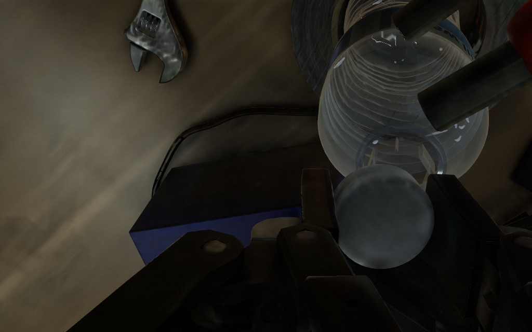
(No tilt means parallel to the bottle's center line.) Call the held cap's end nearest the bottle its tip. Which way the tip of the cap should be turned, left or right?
It should be turned to the right.
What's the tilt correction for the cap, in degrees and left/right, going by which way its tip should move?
12.6° right
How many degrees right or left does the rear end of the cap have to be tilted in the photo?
12.6° left.
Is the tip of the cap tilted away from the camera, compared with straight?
Yes
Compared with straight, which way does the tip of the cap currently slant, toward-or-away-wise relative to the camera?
Away from the camera
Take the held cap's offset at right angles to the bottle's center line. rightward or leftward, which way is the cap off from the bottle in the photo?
leftward
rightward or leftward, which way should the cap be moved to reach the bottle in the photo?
rightward
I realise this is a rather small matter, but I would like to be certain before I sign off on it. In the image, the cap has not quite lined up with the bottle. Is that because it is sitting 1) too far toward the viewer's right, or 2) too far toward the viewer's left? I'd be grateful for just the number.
2
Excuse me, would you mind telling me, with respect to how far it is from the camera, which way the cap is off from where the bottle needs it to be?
Too near the camera
